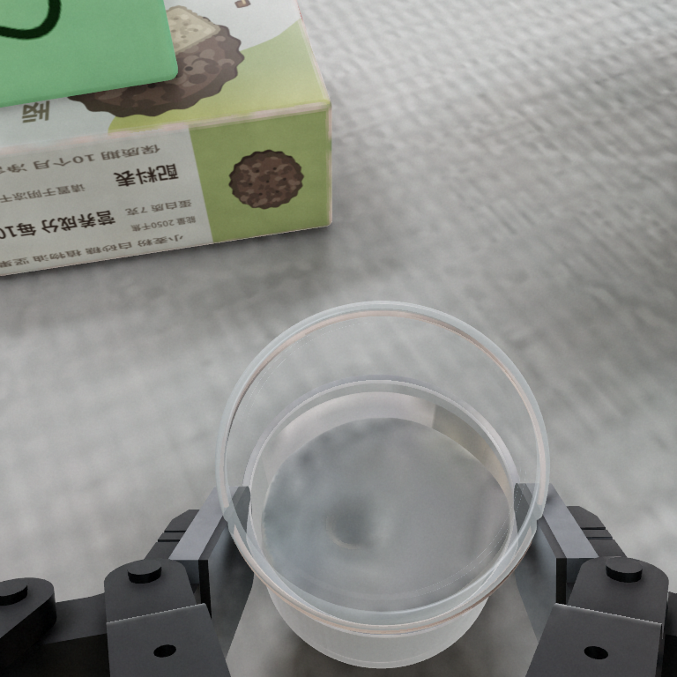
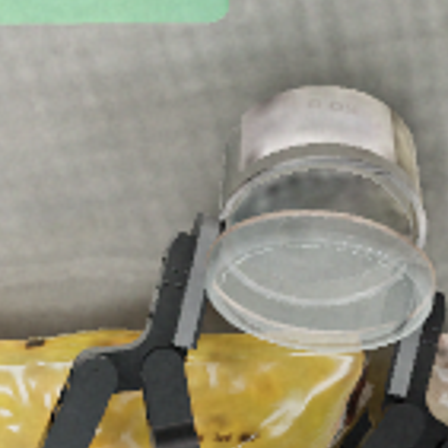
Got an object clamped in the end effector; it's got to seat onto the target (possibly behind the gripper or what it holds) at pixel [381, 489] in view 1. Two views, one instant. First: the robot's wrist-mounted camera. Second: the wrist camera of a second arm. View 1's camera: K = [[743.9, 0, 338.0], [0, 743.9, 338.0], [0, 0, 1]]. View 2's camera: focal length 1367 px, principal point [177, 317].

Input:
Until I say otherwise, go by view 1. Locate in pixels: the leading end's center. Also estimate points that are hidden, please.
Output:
[380, 458]
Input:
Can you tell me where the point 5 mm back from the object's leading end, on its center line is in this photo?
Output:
[379, 451]
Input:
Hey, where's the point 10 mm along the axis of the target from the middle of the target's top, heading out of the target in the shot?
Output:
[382, 467]
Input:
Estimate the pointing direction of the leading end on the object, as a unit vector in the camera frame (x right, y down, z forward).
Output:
[0.07, 0.40, 0.91]
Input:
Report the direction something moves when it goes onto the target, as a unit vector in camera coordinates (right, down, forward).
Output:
[0.02, 0.60, 0.80]
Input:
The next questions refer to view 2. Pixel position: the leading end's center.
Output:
[319, 274]
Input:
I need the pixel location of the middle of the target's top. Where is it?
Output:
[320, 237]
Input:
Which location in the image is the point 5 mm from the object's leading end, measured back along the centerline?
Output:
[318, 290]
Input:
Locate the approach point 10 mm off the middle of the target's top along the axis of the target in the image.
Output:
[321, 263]
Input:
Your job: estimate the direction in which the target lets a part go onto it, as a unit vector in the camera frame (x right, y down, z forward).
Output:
[0.04, -0.75, 0.66]
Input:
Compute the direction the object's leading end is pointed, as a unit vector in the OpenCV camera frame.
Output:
[0.14, -0.86, 0.49]
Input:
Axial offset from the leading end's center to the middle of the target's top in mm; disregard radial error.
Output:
14.4 mm
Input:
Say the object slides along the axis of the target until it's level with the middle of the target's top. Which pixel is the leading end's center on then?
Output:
[318, 237]
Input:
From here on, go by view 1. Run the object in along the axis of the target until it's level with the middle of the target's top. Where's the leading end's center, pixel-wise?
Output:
[378, 490]
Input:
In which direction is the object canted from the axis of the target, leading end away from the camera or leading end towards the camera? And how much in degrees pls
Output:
Away, 13°
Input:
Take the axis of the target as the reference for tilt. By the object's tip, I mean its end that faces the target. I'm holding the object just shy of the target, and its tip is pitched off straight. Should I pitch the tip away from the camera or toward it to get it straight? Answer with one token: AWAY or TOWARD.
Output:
TOWARD
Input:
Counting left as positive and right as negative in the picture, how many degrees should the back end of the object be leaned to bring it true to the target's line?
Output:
-2°
